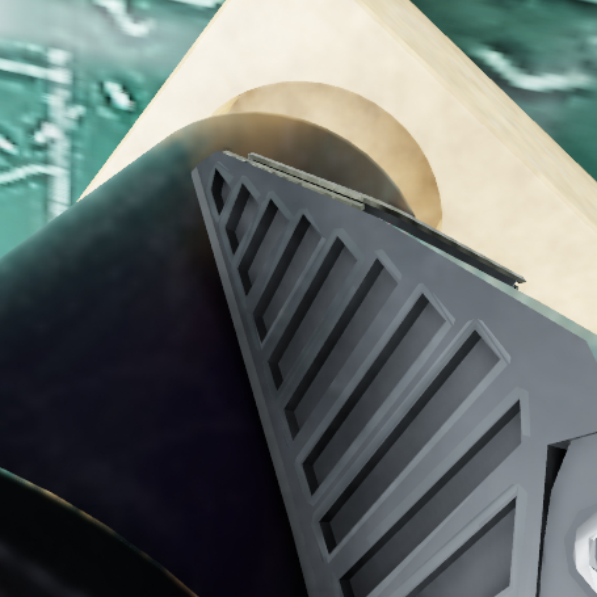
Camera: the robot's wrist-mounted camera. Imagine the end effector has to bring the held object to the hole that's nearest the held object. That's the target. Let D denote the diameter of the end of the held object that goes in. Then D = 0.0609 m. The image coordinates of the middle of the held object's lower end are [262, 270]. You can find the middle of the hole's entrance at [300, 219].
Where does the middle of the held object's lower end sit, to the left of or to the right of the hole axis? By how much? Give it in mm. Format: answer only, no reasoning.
Right, 0.7 mm

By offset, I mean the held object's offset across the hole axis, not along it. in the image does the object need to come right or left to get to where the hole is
left

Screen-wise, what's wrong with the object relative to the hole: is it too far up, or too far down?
It's too far up on the screen.

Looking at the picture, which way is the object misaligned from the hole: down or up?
Up

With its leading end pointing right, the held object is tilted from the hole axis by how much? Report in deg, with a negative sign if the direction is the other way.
0

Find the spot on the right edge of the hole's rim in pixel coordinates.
[441, 236]

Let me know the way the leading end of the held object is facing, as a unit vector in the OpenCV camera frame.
[0.32, -0.45, 0.84]

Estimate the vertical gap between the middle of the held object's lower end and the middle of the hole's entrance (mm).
35.0 mm

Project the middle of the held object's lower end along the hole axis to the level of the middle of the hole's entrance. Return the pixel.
[304, 205]

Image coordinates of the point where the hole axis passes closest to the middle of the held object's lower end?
[258, 286]
